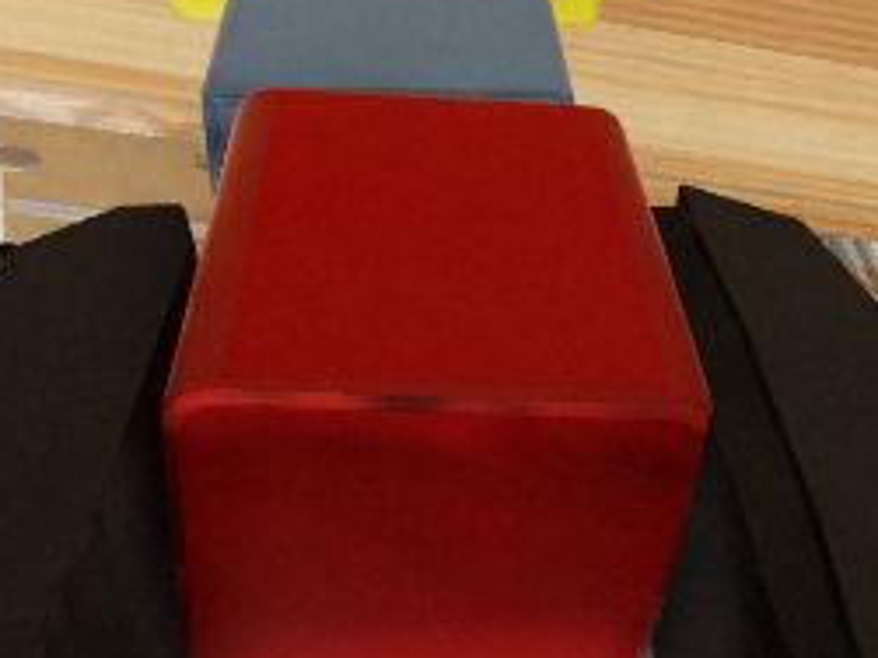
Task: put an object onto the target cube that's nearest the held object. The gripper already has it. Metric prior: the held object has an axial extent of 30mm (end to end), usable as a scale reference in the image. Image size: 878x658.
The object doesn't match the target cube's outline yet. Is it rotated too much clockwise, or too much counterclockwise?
It's rotated too much clockwise.

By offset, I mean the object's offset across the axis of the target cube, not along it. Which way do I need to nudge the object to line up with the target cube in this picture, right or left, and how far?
Left, 2.8 mm

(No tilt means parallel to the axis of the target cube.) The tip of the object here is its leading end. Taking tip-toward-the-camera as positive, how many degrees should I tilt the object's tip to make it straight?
4.4 degrees

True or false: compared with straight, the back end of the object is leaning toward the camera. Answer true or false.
true

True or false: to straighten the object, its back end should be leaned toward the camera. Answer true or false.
false

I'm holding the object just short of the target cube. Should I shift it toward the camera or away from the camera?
I should shift it away from the camera.

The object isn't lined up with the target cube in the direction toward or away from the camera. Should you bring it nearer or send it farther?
Farther

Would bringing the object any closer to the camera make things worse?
Yes

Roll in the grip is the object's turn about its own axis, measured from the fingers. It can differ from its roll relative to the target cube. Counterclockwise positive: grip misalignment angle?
-5.6°
